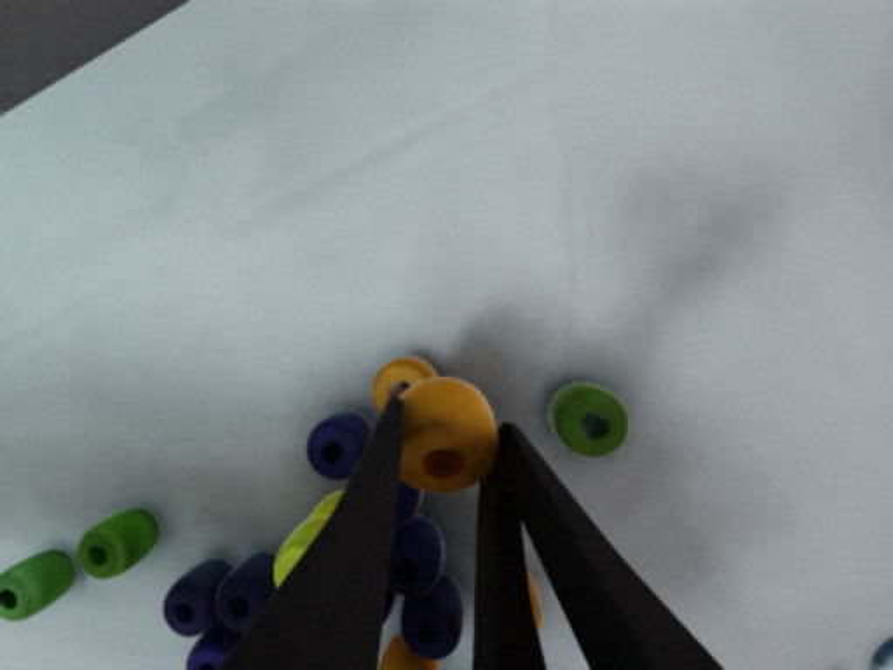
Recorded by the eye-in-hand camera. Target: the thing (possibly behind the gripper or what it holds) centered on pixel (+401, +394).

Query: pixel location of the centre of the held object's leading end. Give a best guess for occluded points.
[441, 408]
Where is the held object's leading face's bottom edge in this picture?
[440, 439]
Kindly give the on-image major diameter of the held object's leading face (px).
88 px
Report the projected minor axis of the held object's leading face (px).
65 px
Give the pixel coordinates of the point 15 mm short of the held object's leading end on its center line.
[442, 452]
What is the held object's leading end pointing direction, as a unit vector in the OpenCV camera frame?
[-0.05, -0.49, 0.87]
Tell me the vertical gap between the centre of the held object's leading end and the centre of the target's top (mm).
31.3 mm
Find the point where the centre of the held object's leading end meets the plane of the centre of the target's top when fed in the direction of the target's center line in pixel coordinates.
[451, 385]
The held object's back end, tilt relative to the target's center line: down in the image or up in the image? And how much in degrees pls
down, 26°
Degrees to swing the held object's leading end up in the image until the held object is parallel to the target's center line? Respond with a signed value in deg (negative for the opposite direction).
-26
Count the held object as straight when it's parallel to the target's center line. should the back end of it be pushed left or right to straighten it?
left
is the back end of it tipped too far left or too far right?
right
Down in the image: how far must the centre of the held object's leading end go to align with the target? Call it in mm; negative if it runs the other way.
+4.4
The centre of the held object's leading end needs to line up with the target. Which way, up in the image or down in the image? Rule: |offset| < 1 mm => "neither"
down
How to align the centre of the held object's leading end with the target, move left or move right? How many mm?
left, 20.4 mm
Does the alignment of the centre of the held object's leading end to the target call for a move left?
yes
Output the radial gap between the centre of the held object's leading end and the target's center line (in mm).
20.9 mm
